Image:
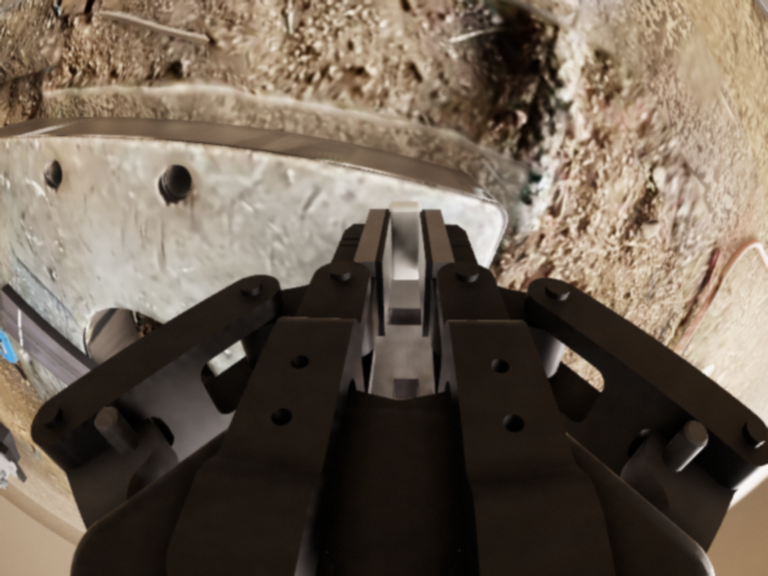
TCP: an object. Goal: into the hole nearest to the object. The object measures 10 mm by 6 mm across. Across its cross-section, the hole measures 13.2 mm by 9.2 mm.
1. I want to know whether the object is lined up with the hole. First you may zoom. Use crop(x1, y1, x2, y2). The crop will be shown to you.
crop(310, 150, 500, 340)
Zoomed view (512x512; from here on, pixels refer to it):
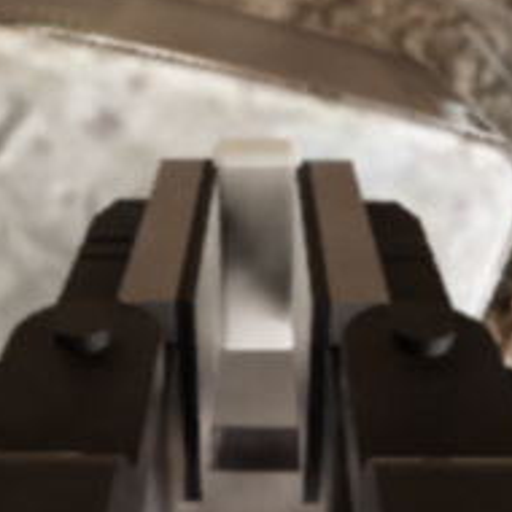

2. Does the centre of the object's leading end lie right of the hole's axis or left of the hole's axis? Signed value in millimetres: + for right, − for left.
-1

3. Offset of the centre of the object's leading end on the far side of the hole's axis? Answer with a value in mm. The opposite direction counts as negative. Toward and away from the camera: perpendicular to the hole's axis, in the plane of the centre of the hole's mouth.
9

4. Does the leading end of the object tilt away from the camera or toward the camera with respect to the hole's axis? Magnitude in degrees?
Away, 8°

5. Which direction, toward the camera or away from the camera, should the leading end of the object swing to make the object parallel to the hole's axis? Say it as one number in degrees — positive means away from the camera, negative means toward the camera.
-8

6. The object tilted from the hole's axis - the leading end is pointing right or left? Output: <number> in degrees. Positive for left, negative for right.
0

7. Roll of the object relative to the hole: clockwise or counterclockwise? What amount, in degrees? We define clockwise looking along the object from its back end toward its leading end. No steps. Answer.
Clockwise, 1°

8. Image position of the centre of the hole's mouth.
(260, 448)

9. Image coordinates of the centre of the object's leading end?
(257, 340)

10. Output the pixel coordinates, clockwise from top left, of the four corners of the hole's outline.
(210, 427), (310, 428), (313, 470), (207, 470)

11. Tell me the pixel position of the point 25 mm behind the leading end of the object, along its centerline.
(256, 168)

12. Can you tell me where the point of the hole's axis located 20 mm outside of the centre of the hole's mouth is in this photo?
(261, 311)

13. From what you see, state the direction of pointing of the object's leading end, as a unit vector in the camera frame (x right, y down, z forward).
[0.04, 0.77, 0.64]

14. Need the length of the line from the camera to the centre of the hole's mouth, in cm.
12.1 cm

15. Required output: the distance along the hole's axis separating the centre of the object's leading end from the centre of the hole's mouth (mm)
11 mm

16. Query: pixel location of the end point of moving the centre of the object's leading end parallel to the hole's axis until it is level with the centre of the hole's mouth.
(256, 409)

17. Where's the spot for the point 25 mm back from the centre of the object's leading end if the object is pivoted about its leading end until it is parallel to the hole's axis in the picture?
(257, 157)
